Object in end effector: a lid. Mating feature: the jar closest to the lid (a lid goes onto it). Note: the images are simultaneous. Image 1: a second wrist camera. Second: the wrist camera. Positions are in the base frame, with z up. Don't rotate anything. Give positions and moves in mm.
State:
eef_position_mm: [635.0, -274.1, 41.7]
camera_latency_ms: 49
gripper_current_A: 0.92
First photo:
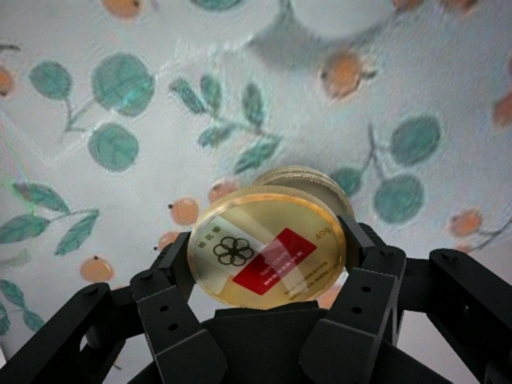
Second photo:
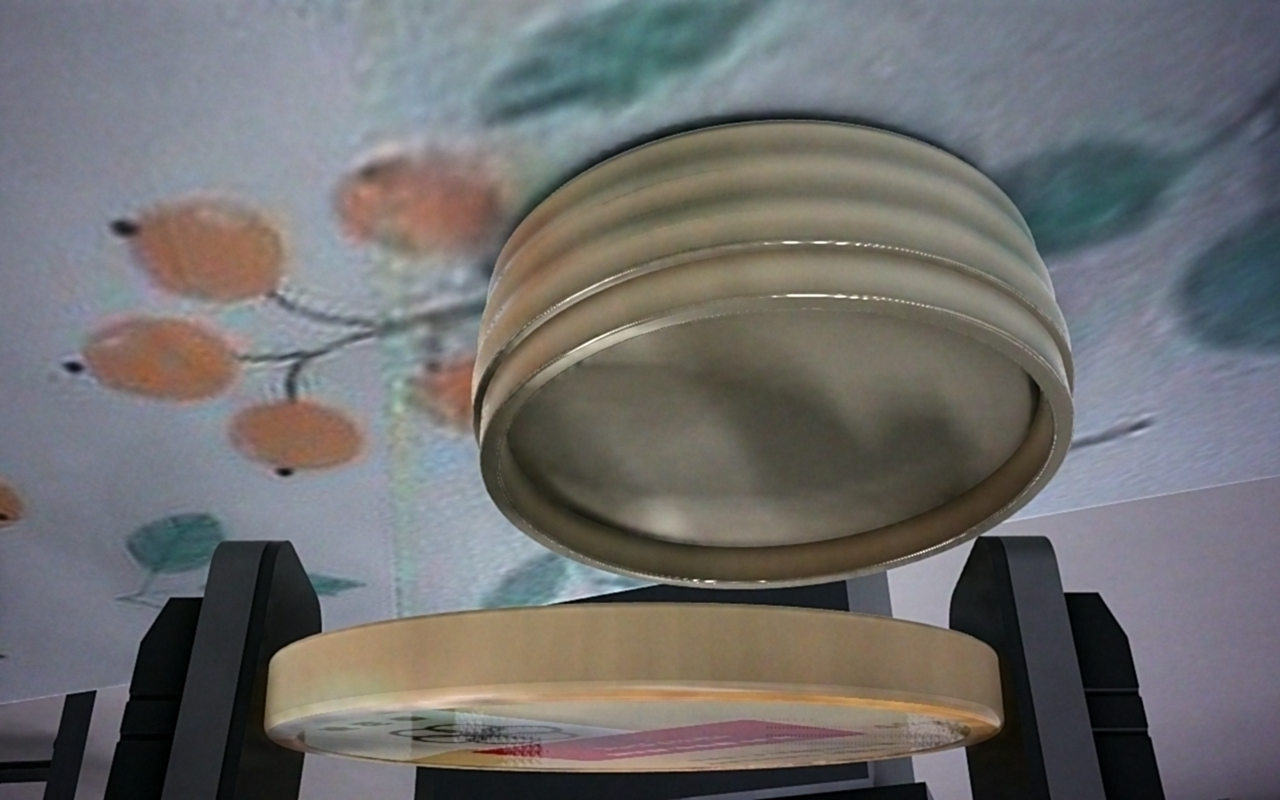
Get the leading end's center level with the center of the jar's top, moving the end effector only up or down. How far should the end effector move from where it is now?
[0.0, 0.0, -28.1]
